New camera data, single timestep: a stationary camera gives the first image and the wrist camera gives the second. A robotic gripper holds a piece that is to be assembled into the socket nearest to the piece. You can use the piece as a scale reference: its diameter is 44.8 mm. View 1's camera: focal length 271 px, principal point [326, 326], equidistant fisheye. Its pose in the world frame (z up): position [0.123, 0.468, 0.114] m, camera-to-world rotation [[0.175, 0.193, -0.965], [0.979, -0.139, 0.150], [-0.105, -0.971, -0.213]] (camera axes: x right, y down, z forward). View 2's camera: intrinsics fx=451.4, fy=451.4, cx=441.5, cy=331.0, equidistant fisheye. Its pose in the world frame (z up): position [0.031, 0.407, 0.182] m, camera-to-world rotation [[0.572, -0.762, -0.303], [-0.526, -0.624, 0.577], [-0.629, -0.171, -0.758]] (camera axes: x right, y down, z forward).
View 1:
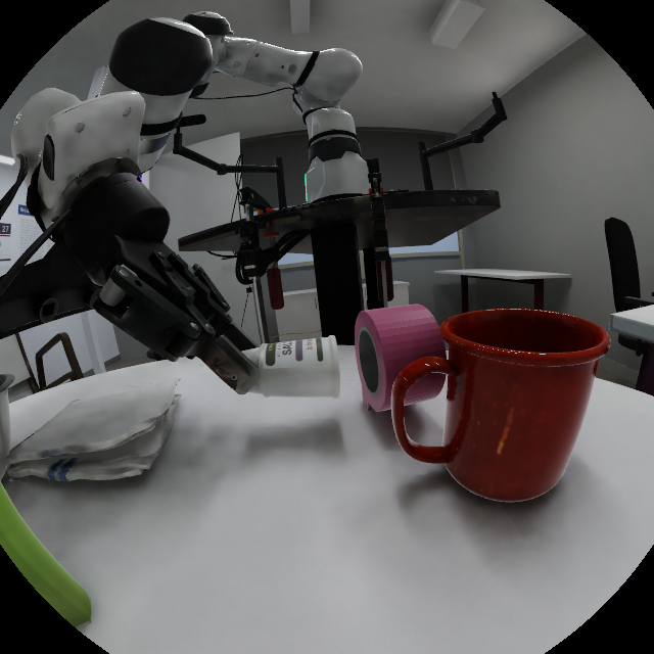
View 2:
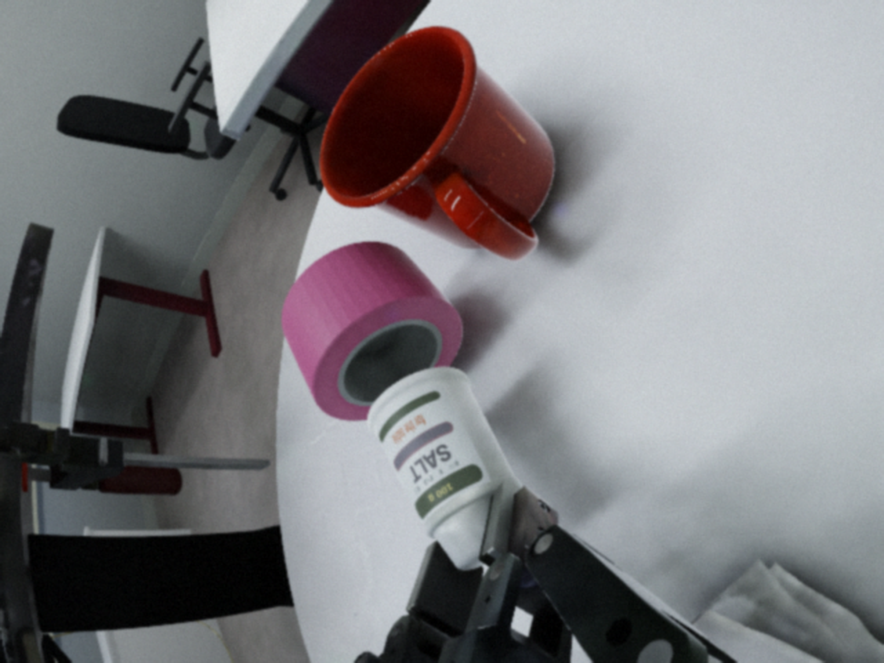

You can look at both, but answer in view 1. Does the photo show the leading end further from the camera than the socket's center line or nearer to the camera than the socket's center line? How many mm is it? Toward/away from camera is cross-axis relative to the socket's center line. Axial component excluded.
1 mm nearer

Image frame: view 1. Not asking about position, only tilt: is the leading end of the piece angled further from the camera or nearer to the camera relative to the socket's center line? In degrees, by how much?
4° nearer

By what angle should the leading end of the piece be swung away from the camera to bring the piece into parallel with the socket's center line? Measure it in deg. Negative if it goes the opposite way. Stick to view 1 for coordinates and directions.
+4
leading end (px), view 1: [337, 366]
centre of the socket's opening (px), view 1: [367, 361]
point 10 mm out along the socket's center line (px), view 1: [354, 364]
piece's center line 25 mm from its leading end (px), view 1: [301, 369]
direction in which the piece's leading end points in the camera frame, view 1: [1.00, -0.07, 0.05]
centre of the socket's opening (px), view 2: [392, 365]
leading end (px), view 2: [418, 402]
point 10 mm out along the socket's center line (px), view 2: [402, 381]
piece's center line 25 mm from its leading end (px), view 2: [444, 453]
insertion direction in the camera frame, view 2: [-0.52, -0.64, 0.57]
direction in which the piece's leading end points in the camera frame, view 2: [-0.43, -0.70, 0.57]
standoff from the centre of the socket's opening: 23 mm
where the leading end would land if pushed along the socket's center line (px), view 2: [392, 364]
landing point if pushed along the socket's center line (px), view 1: [368, 361]

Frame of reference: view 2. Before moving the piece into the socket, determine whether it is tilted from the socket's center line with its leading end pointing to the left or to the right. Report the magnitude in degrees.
6° right

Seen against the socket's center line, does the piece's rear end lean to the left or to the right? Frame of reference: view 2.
left
